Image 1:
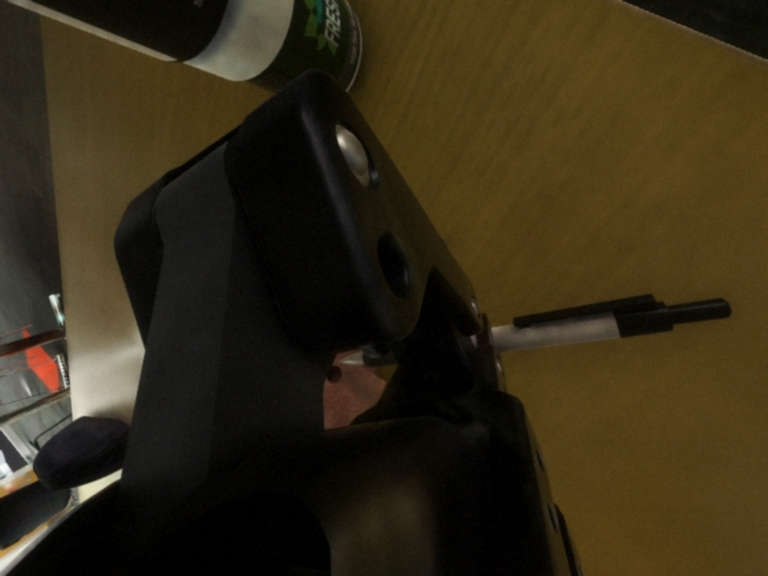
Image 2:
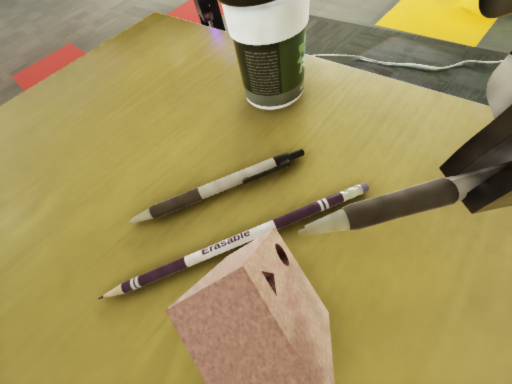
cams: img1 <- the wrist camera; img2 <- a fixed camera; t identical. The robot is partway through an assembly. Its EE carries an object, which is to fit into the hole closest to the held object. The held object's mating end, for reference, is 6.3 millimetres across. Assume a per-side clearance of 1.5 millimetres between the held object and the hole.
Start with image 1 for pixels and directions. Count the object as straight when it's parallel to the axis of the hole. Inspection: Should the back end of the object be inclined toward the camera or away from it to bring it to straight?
The back end should be inclined 18° toward the camera.
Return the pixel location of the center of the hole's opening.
(334, 374)
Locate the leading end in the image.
(340, 361)
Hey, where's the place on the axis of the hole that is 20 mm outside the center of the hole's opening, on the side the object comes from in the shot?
(352, 372)
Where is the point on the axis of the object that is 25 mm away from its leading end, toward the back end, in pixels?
(378, 356)
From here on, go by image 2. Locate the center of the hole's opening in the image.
(282, 254)
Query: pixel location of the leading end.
(298, 232)
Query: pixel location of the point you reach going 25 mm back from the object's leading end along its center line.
(361, 214)
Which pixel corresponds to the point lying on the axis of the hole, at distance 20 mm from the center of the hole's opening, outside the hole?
(328, 228)
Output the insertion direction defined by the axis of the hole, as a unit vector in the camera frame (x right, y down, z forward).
[-0.81, 0.53, 0.25]
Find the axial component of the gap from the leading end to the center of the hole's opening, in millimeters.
9 mm
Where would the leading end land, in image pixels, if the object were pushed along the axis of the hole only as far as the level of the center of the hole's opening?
(279, 243)
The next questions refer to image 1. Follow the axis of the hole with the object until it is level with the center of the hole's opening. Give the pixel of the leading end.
(333, 363)
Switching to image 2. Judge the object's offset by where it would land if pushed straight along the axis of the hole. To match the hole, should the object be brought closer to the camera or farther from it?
Closer
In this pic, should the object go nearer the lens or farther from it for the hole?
Nearer
